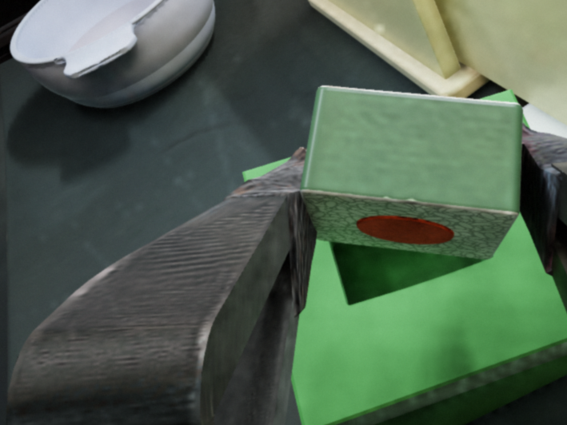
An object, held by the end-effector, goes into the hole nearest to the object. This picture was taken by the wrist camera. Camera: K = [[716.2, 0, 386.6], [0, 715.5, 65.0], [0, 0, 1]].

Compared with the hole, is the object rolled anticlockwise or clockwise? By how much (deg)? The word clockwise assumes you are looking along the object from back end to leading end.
Clockwise, 24.4°
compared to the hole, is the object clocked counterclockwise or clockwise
clockwise
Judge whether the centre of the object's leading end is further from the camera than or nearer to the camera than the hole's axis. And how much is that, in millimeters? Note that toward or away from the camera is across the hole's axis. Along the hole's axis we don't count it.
0 mm
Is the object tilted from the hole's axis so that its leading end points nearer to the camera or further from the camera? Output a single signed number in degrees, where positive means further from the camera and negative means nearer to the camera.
4.1
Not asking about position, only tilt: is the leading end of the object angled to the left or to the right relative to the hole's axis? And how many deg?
Left, 1.2°
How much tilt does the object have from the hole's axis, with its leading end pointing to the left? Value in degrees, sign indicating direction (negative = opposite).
1.2
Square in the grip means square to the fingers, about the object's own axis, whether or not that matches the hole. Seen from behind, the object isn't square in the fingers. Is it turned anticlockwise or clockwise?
clockwise
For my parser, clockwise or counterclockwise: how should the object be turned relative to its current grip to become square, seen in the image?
counterclockwise
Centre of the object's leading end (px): [407, 201]
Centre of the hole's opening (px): [408, 238]
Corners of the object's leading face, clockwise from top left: [329, 145], [495, 162], [491, 260], [315, 241]
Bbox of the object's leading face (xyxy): [315, 145, 495, 260]
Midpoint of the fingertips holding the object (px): [409, 152]
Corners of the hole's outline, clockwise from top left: [322, 220], [463, 175], [496, 257], [347, 308]
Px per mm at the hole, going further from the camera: 3.9
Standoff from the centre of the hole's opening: 30 mm
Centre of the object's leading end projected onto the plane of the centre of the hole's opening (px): [408, 239]
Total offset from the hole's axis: 0 mm
